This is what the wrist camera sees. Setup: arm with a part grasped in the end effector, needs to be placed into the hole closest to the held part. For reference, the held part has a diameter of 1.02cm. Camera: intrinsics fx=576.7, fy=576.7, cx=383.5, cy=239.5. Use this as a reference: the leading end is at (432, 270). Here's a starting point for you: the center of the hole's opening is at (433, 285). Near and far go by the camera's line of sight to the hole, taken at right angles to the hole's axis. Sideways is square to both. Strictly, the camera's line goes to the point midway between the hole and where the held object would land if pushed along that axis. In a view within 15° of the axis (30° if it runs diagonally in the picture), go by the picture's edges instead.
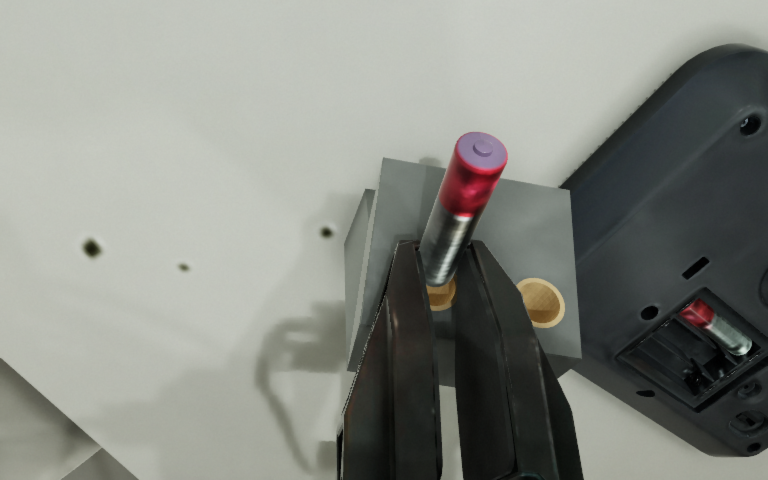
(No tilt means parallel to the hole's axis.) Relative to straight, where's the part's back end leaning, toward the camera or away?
It's leaning away from the camera.
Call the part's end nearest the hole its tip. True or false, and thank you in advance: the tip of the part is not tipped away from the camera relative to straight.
True
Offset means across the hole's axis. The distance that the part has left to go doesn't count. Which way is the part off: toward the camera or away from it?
Away from the camera, 2 mm.
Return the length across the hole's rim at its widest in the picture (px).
45
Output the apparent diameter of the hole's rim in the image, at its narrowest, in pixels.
39
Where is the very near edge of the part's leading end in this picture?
(424, 286)
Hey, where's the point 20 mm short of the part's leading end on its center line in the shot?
(452, 223)
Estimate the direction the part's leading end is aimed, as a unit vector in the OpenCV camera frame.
[-0.15, 0.57, 0.81]
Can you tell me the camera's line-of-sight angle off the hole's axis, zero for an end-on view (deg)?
29
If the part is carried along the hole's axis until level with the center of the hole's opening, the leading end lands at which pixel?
(429, 277)
